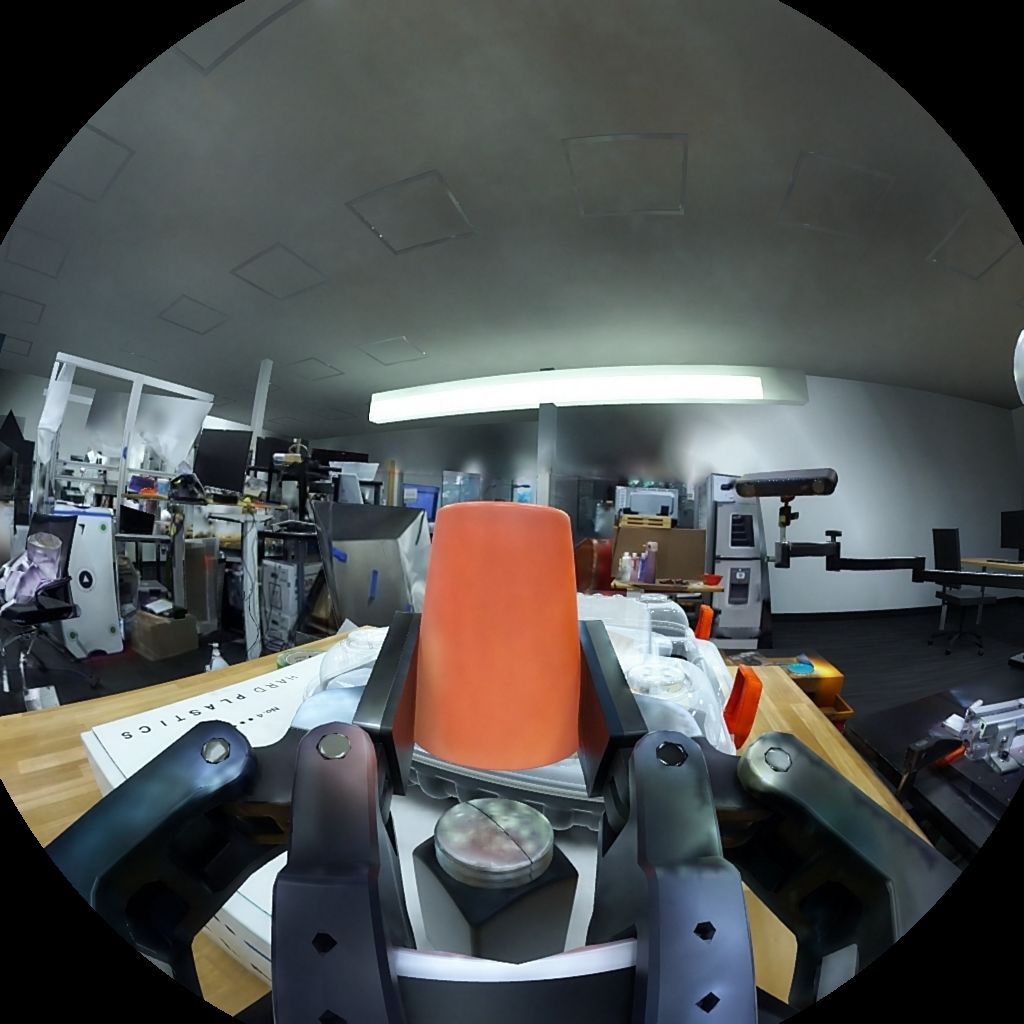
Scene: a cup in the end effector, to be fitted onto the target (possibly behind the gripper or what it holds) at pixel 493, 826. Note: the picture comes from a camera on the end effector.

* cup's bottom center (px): (496, 733)
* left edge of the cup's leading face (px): (410, 727)
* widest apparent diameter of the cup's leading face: 174 px
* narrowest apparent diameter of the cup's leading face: 68 px
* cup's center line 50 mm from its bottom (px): (502, 521)
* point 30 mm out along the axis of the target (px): (496, 732)
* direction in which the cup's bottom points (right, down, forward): [-0.03, 0.99, -0.14]
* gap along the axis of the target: 28 mm
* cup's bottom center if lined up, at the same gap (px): (495, 741)
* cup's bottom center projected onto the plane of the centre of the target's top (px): (494, 816)
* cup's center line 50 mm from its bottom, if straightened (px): (502, 520)
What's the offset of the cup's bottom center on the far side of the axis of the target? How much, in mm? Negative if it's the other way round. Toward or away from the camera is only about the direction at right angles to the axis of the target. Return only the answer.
4
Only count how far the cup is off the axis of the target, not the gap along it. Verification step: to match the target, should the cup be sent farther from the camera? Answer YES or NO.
NO
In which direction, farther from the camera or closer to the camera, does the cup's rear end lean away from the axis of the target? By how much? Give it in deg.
farther, 6°
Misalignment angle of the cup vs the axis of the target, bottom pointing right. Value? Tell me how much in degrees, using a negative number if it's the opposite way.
0
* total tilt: 6°
